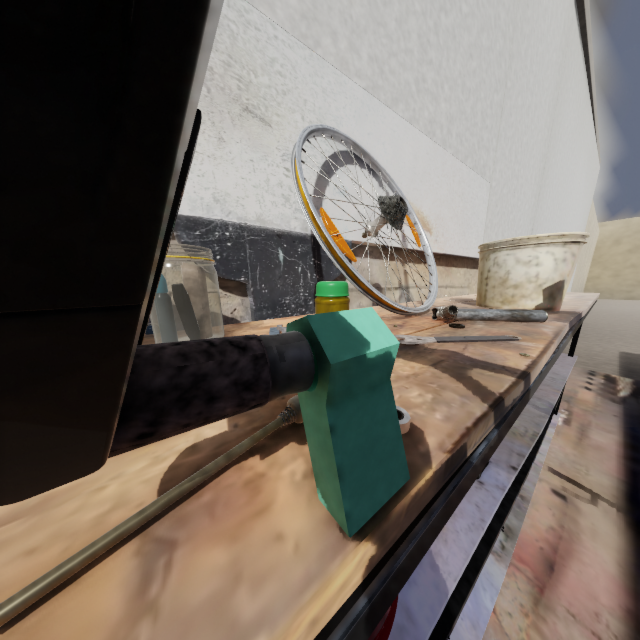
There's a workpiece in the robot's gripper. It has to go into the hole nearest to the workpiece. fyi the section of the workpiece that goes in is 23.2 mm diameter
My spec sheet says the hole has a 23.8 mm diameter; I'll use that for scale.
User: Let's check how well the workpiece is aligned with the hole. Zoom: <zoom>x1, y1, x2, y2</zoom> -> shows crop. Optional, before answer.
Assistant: <zoom>60, 190, 390, 520</zoom>
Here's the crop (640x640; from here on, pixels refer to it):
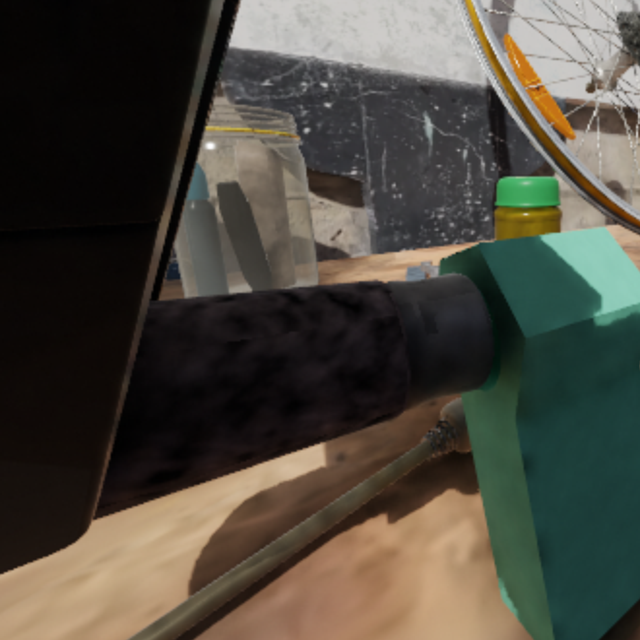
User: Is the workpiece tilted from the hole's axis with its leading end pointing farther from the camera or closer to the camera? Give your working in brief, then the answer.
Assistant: If it were straight, the workpiece would be seen about 66° from end-on
It's seen about 62° from end-on
Its back end leans 66 - 62 = 4° closer to the camera, so its leading end points farther from the camera
Answer: Farther
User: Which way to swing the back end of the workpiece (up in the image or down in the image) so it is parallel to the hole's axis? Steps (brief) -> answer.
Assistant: Leading end at (466, 329)
30 mm back along its center line: (291, 368)
If it were straight, that would be at (292, 375)
The difference has a component of 7.4 px up in the image
At about 6.72 px/mm, that's 7.4 / 6.72 = 1.1 mm
Its back end leans asin(1.1 / 30) = 2° that way, so its leading end points down in the image
Answer: Down
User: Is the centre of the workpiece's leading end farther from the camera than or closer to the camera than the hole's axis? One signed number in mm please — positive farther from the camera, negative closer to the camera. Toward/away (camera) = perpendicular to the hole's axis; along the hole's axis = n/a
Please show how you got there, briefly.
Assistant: Leading end at (466, 329), hole at (471, 334)
Gap along the axis ≈ 3.6 mm
Pushed straight in, it lands at (482, 325)
Its miss has a component of 12.4 px closer to the camera
Scale that way ≈ 2.08 px/mm
Offset = 12.4 / 2.08 = 6.0 mm
Answer: -6.0
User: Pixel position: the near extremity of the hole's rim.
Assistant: (497, 328)
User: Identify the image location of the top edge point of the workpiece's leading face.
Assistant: (454, 274)
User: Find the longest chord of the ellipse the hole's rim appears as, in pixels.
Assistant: 113 px
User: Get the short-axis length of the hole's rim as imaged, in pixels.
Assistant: 47 px
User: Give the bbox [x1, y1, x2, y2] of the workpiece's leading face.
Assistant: [441, 272, 498, 388]
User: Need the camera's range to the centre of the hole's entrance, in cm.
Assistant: 8.1 cm
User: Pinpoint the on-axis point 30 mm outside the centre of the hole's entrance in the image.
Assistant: (317, 377)
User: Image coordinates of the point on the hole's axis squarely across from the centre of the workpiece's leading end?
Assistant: (456, 339)
